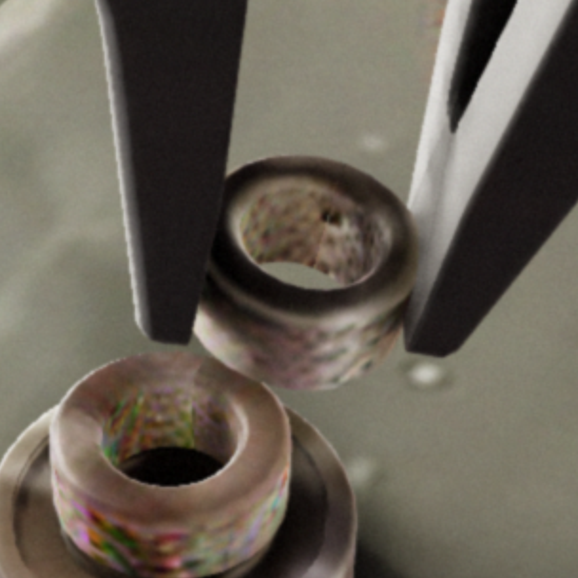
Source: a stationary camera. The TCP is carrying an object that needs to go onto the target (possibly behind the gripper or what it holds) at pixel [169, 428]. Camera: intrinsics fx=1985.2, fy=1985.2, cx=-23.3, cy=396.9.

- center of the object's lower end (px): [290, 312]
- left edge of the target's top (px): [47, 426]
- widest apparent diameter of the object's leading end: 220 px
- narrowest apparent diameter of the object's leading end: 161 px
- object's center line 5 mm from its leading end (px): [302, 266]
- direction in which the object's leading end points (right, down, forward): [-0.05, 0.62, 0.78]
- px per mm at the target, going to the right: 12.8
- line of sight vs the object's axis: 42°
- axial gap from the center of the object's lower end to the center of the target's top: 12.7 mm
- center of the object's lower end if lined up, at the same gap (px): [166, 310]
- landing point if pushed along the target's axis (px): [285, 430]
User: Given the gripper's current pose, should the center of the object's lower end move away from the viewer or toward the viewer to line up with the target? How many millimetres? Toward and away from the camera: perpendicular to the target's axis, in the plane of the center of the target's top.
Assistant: away, 0.1 mm
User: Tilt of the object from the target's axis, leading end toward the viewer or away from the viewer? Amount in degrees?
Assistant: away, 5°
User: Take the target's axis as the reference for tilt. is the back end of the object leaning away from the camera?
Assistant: no
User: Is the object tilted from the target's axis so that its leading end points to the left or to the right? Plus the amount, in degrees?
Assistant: left, 8°
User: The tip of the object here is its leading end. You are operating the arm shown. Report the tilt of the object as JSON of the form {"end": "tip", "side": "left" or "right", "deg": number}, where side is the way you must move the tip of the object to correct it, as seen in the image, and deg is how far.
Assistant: {"end": "tip", "side": "right", "deg": 8}
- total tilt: 10°
